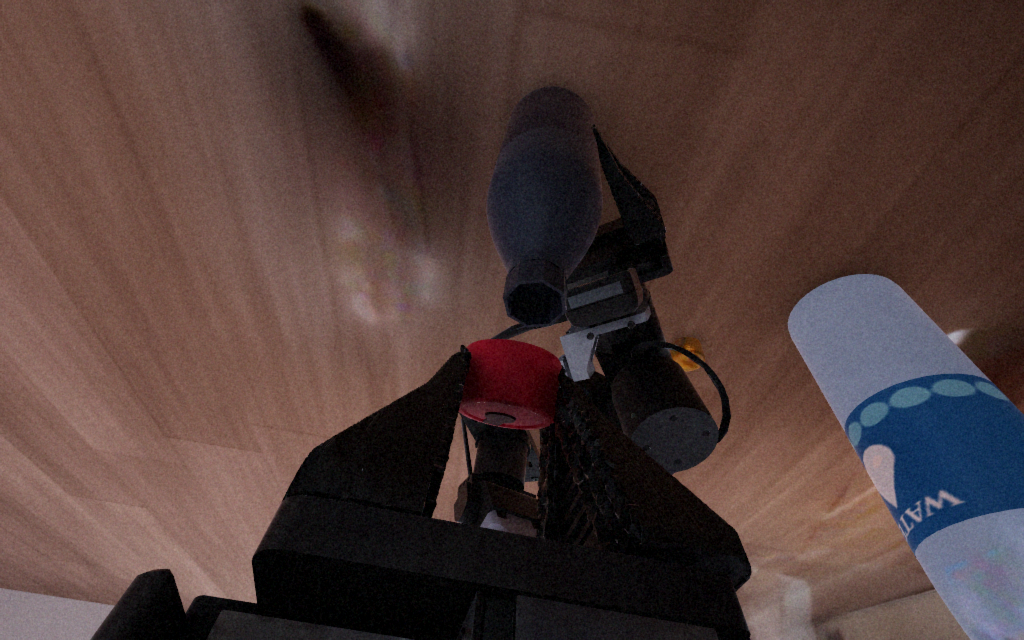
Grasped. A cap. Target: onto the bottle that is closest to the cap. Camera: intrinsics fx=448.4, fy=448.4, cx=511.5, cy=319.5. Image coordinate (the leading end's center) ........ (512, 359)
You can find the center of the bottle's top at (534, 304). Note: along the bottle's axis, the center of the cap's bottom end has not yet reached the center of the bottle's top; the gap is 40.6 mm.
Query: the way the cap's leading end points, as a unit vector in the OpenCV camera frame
[0.16, -0.88, 0.45]
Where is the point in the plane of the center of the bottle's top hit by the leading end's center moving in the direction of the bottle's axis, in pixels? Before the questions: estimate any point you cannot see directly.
(522, 283)
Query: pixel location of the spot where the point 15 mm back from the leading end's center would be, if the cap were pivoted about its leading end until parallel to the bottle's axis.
(508, 396)
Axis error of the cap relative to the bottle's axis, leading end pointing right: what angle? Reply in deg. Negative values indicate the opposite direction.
3
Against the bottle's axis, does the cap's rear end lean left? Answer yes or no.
yes
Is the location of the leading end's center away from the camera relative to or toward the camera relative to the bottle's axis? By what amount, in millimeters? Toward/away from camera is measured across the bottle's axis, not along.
toward, 10.2 mm
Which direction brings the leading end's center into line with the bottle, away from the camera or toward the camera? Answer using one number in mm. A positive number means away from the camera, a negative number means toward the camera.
10.2
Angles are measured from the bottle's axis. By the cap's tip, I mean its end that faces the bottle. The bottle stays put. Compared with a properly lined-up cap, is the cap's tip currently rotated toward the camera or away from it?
The tip is rotated 21° toward the camera.
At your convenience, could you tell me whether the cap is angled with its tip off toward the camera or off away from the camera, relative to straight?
Toward
